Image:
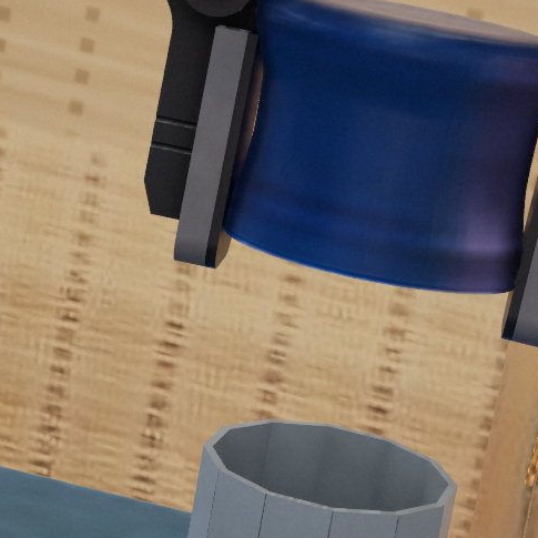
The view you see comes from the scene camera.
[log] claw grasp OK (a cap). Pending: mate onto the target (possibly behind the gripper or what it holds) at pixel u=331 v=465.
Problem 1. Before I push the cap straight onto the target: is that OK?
No. Tilt the cap's top 4.8° towards the camera, pivoting on its leading end. Move the cap 5 mm towards the camera. Then push it straight on.
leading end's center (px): (370, 254)
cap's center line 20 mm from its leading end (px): (395, 130)
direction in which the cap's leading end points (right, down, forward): [-0.19, 0.97, 0.15]
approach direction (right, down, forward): [-0.18, 0.96, 0.23]
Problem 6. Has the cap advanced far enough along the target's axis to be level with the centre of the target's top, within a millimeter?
no
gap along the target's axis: 34 mm
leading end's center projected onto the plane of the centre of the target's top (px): (333, 455)
